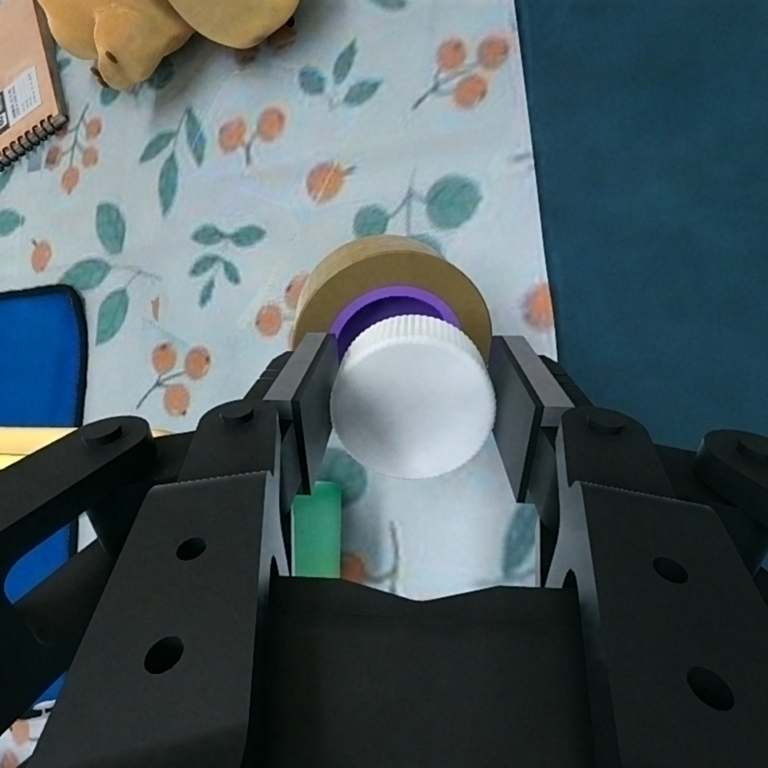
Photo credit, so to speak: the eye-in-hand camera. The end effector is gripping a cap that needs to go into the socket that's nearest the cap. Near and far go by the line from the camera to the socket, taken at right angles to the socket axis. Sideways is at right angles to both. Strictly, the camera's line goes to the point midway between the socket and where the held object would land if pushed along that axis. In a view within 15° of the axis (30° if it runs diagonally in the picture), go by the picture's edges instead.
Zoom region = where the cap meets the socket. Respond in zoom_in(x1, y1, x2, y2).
zoom_in(270, 230, 520, 480)
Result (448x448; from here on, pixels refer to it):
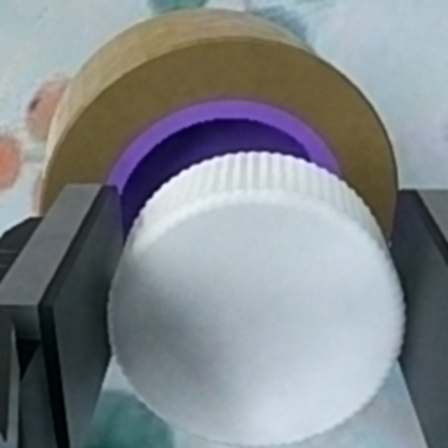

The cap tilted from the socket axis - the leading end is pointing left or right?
right

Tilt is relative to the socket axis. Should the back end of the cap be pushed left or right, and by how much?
Right, 9.6°

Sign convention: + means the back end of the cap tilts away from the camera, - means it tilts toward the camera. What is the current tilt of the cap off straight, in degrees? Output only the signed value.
-7.4

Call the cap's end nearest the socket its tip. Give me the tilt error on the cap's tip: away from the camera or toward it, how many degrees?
Away from the camera, 7.4°

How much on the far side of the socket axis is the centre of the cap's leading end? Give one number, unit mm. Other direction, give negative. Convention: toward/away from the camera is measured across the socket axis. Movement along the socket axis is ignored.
-3.5

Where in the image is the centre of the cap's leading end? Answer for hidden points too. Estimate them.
[253, 279]

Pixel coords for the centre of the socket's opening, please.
[224, 224]

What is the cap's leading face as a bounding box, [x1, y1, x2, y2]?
[123, 151, 388, 388]

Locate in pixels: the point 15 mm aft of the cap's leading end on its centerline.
[254, 328]

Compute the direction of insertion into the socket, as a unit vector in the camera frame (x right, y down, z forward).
[-0.14, -0.49, 0.86]

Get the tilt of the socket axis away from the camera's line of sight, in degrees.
27.2 degrees

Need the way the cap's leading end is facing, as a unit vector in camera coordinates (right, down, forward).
[0.06, -0.44, 0.90]

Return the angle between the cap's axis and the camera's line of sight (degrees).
26.4 degrees

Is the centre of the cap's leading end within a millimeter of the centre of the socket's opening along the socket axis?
no

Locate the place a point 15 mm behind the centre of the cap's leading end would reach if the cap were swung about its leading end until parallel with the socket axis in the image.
[275, 333]

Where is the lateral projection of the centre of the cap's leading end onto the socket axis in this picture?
[254, 299]

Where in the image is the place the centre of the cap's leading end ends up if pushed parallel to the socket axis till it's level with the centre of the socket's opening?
[224, 206]
